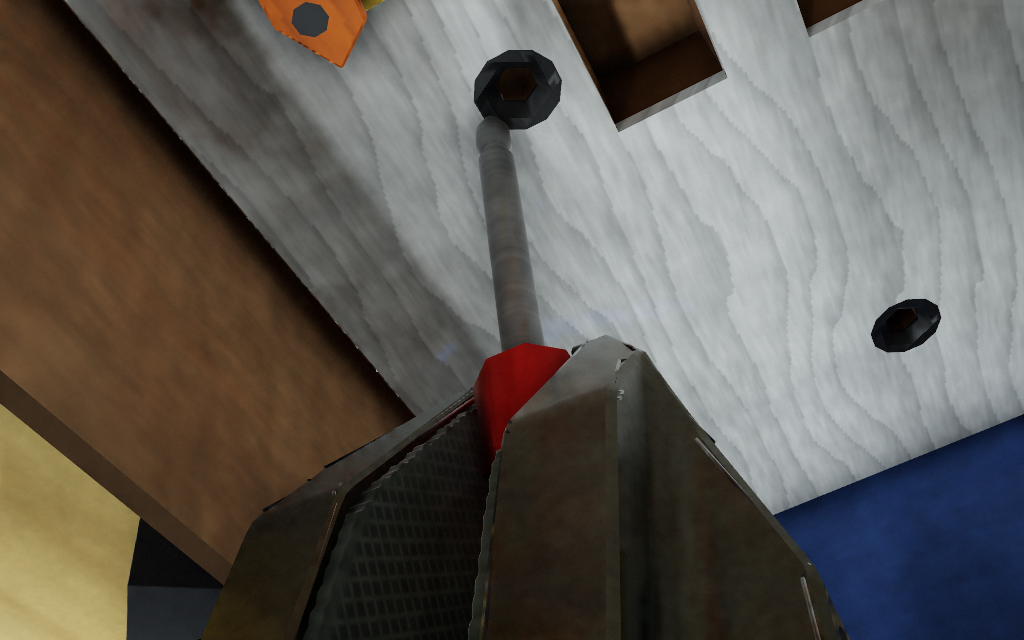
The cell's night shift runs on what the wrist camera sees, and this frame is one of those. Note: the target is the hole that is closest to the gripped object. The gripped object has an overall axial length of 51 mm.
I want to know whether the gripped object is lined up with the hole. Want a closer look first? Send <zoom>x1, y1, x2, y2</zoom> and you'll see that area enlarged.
<zoom>310, 0, 650, 340</zoom>
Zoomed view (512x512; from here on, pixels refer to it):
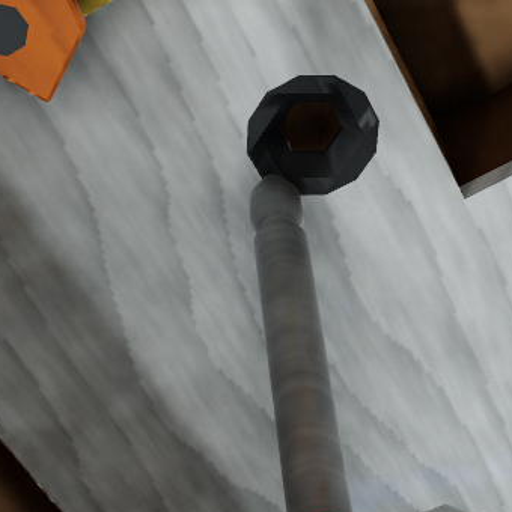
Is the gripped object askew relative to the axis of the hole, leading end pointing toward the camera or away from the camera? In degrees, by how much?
Toward, 4°
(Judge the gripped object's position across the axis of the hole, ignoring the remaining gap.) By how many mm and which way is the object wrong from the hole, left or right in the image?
3.9 mm left
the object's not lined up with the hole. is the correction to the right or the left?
to the right
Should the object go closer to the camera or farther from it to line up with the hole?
Closer
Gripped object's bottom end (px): x=271, y=181
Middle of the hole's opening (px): x=313, y=136
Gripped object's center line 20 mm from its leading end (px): x=295, y=348
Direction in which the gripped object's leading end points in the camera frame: [-0.10, -0.70, 0.71]
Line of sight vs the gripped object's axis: 34°
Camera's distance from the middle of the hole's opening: 12.4 cm
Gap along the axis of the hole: 0.8 mm
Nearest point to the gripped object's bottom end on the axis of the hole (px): x=314, y=141
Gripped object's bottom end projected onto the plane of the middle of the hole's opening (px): x=270, y=176
